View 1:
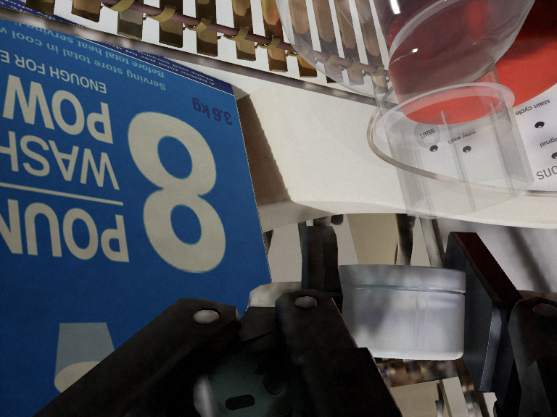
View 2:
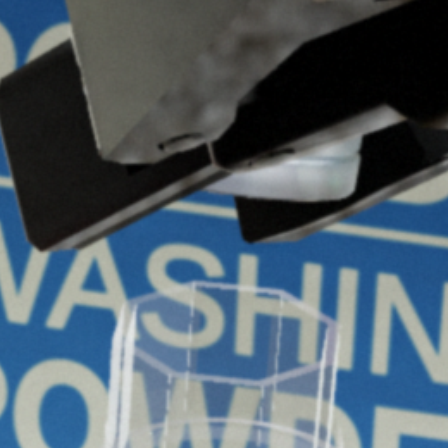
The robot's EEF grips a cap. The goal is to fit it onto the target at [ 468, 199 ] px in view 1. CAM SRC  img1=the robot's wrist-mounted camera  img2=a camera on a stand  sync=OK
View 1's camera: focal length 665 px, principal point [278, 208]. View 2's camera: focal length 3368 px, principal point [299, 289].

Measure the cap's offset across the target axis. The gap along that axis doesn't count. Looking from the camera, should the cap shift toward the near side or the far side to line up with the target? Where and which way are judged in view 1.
Near side
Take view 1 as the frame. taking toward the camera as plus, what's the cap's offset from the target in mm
-14.7 mm
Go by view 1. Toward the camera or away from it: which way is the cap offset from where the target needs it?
Away
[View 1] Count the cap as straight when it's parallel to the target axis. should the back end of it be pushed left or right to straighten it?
right
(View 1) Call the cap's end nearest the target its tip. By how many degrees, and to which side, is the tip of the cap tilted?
14.5° to the right
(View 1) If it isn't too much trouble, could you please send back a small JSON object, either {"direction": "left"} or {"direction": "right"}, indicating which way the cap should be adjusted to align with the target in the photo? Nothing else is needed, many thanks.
{"direction": "right"}
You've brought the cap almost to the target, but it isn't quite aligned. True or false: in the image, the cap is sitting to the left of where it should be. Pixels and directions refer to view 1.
True
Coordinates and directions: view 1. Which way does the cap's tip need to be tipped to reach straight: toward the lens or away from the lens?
Away from the lens, by 4.2°.
